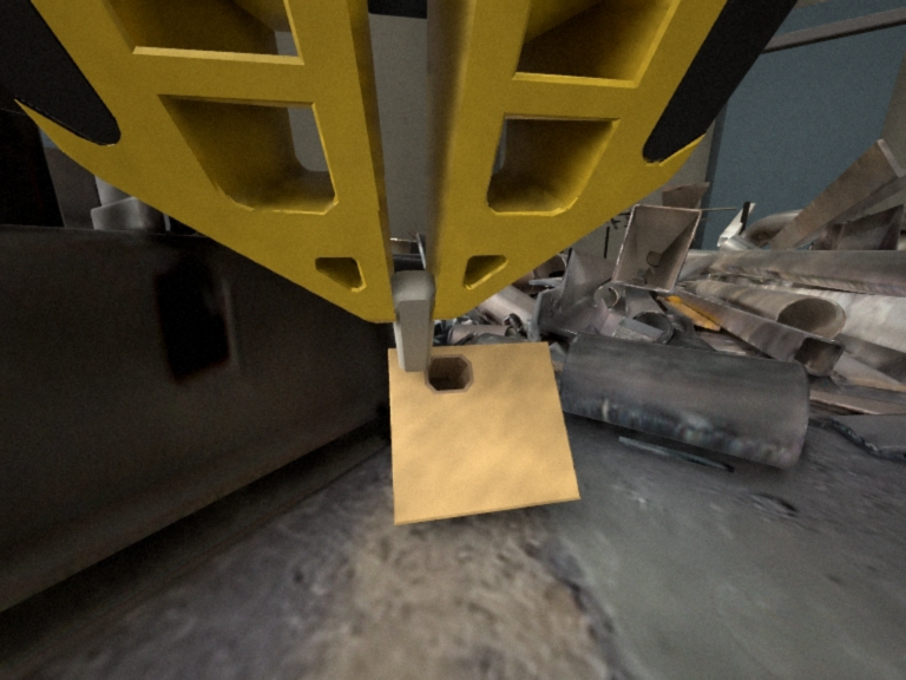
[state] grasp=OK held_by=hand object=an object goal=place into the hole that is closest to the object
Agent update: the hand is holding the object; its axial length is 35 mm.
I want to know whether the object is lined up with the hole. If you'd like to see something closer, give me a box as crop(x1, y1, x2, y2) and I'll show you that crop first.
crop(340, 280, 550, 490)
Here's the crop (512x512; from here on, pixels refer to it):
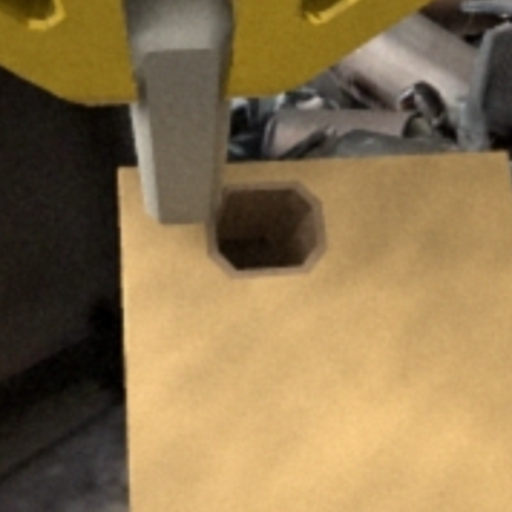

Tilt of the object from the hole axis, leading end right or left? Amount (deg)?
right, 4 degrees

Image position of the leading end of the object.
(182,203)

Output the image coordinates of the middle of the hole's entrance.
(266,228)

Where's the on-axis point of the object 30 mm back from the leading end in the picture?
(179,44)

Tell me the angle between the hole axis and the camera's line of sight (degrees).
17 degrees

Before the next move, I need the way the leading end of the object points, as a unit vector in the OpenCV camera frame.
[-0.10, 0.41, 0.91]

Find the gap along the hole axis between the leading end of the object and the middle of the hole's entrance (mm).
2.5 mm

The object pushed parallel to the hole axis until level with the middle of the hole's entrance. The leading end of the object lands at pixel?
(181,210)
